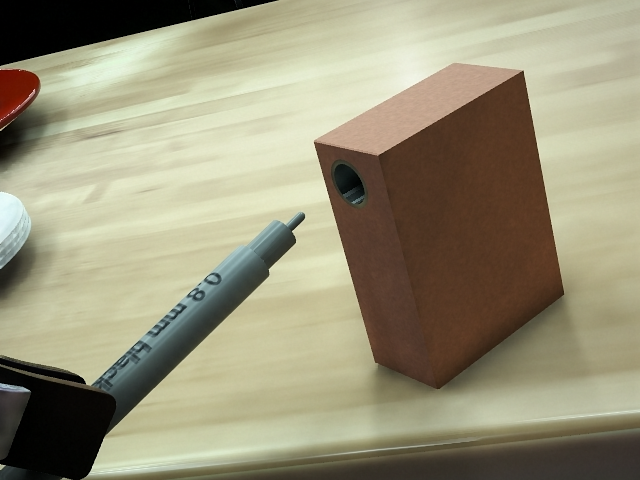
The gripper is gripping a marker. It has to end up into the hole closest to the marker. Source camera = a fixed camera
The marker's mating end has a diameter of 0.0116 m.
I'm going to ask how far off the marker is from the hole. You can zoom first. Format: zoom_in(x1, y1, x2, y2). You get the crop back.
zoom_in(170, 120, 410, 360)
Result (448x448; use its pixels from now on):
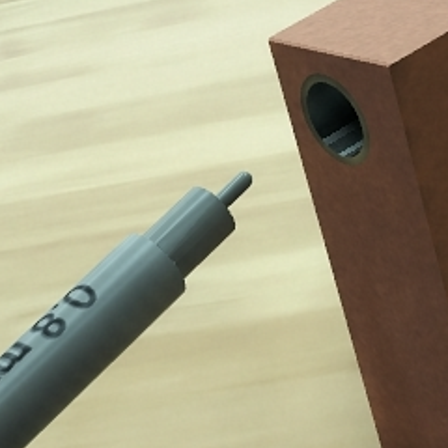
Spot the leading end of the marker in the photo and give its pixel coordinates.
(249,174)
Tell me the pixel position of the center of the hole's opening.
(334,119)
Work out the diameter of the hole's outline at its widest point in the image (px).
83 px
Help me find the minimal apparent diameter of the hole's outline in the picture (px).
44 px
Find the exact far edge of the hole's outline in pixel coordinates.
(316,131)
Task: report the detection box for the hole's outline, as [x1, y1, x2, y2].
[306, 82, 363, 157]
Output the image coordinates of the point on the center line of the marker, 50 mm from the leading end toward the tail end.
(13,400)
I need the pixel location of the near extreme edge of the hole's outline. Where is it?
(354,108)
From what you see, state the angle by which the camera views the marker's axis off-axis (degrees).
65°
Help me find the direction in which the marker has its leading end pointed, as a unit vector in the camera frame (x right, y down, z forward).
[0.65, -0.64, 0.41]
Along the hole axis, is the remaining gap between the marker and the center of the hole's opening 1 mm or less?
no
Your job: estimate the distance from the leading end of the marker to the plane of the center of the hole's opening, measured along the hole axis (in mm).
16.2 mm
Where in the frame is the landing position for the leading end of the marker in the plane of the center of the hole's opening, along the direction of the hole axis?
(329,127)
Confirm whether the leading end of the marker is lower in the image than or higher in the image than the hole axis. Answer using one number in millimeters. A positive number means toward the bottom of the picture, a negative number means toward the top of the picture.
0.6
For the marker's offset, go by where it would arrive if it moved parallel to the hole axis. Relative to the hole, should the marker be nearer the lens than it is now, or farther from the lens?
Nearer
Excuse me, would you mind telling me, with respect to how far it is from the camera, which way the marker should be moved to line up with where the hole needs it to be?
Nearer the camera
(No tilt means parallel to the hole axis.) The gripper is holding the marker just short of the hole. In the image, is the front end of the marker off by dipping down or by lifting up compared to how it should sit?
up
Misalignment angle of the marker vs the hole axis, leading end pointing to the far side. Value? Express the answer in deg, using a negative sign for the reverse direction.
-4
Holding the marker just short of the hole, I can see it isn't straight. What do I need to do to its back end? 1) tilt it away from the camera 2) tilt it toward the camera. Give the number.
2
